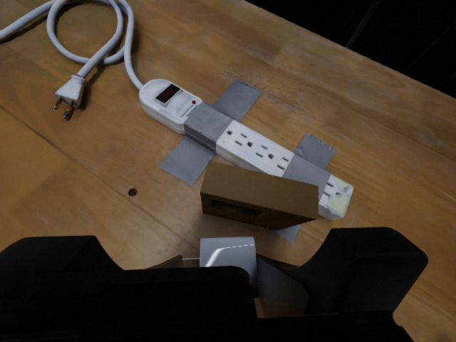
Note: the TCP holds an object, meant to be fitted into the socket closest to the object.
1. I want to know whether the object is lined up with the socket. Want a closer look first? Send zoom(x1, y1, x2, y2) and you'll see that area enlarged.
zoom(180, 170, 290, 280)
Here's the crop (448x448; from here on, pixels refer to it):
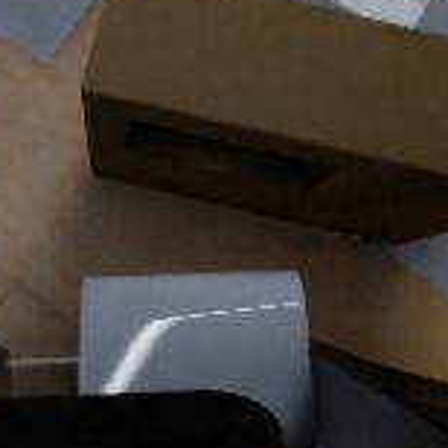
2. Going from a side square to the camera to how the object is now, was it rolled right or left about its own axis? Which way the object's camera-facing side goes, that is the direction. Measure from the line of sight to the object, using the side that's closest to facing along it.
Right
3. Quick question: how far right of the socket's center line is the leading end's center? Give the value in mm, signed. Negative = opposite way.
-2
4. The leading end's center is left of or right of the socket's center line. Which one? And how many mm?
2 mm left
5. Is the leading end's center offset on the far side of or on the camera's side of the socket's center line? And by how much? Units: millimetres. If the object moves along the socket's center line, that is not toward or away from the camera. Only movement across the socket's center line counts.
Can't tell exactly from this view: somewhere between 2 mm to the camera's side and 10 mm to the far side. A closer look or another angle would help.
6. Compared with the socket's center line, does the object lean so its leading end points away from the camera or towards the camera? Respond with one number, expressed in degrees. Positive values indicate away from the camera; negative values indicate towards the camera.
-1
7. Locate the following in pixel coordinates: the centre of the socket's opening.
(223, 158)
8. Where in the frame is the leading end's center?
(189, 275)
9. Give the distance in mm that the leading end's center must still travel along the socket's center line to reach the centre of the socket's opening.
23 mm
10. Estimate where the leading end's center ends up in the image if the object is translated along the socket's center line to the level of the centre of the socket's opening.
(212, 162)
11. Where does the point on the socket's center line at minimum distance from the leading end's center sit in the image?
(201, 275)
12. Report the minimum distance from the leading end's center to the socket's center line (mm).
6
